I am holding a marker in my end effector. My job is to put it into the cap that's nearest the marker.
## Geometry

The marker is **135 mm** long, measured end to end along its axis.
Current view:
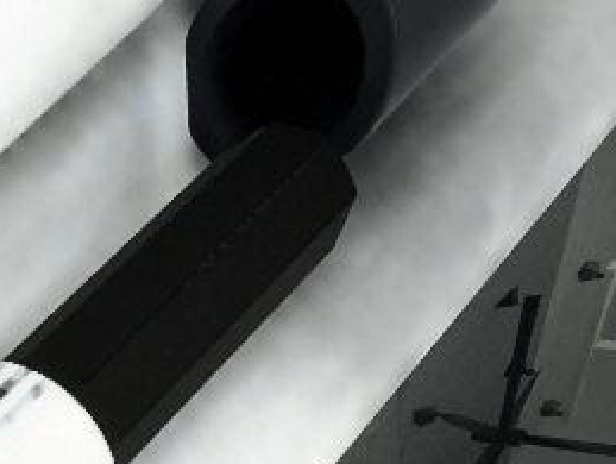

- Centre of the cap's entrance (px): (278, 75)
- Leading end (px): (276, 201)
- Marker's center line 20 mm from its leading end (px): (152, 324)
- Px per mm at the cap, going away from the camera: 12.3
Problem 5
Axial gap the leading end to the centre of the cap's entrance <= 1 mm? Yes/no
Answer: No
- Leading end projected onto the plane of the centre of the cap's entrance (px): (326, 153)
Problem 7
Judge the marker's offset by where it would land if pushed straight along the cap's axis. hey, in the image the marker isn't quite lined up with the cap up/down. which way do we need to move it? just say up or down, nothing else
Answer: up
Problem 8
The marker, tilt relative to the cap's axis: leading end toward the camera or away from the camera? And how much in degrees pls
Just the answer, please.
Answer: 1 degree away
